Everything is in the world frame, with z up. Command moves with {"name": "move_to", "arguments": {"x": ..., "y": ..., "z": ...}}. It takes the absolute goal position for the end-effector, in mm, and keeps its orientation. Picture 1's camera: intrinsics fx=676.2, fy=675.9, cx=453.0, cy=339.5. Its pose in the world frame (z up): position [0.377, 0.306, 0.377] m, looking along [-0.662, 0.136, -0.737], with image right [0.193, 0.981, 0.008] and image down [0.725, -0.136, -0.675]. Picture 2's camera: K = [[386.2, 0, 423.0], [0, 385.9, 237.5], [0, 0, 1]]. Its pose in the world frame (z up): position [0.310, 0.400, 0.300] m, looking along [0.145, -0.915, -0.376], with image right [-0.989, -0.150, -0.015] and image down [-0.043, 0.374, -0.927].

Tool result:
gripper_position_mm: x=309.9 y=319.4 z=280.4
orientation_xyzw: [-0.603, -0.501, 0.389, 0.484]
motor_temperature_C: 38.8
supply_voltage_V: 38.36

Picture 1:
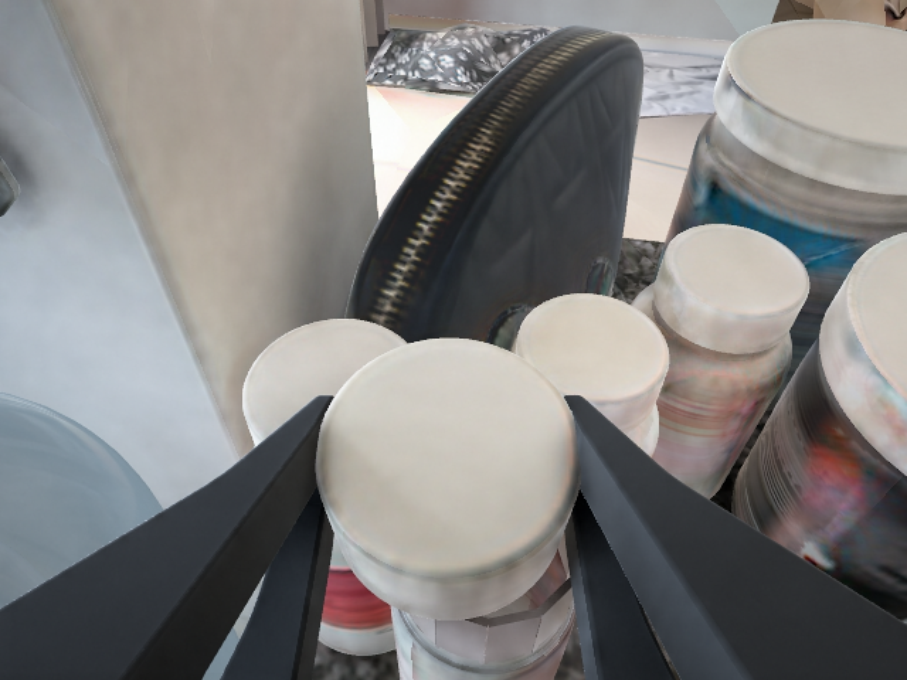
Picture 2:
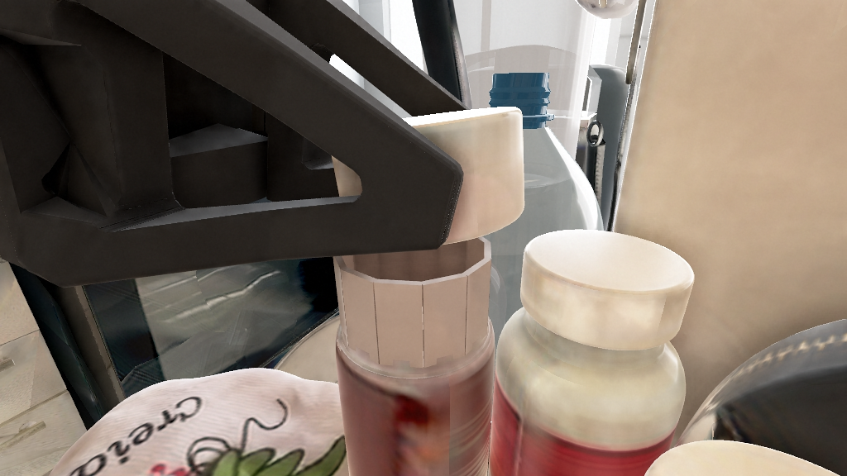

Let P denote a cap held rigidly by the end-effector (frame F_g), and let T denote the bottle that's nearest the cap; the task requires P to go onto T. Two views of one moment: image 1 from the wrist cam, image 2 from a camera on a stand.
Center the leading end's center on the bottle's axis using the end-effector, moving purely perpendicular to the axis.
{"name": "move_to", "arguments": {"x": 313.8, "y": 326.1, "z": 280.4}}
